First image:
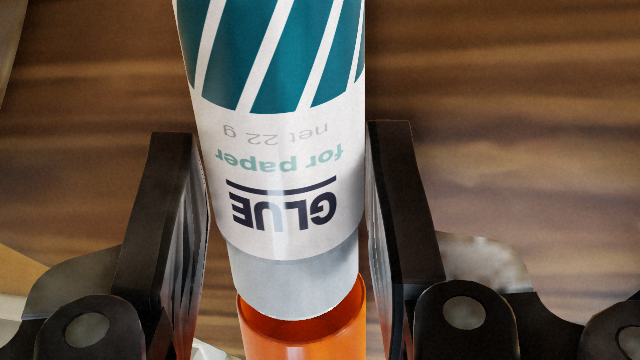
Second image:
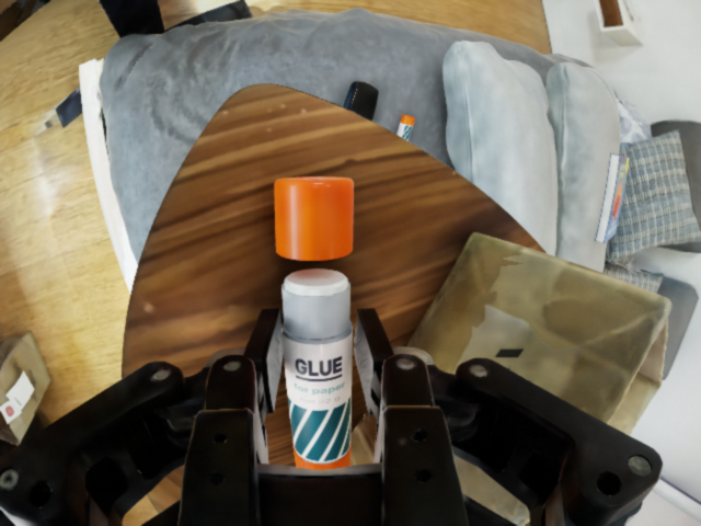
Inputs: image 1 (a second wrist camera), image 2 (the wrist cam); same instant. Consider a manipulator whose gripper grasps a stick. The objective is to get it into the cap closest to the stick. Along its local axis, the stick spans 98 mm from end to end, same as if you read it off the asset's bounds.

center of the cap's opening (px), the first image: (300, 292)
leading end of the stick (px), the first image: (296, 277)
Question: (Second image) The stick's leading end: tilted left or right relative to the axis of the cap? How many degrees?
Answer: right, 0.1°
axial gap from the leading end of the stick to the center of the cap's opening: 8.7 mm
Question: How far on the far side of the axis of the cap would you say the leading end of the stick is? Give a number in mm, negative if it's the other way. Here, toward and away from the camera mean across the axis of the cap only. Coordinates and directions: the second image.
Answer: -3.7
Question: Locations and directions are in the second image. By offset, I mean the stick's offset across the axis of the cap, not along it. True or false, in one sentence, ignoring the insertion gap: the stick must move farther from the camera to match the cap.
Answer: True, it must move farther from the camera.
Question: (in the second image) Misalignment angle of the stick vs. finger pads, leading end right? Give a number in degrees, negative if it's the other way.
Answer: -0.6
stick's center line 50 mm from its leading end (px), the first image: (274, 55)
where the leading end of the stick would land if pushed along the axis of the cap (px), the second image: (315, 252)
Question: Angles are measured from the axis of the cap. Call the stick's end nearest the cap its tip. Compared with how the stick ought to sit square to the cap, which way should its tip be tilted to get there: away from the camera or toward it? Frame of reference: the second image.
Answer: Toward it
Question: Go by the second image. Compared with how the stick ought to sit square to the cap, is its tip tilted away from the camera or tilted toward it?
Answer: Away from the camera
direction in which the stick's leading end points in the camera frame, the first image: [0.04, 0.75, 0.66]
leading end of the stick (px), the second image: (315, 276)
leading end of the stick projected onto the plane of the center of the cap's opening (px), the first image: (299, 306)
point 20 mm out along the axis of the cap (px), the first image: (293, 221)
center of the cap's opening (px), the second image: (314, 249)
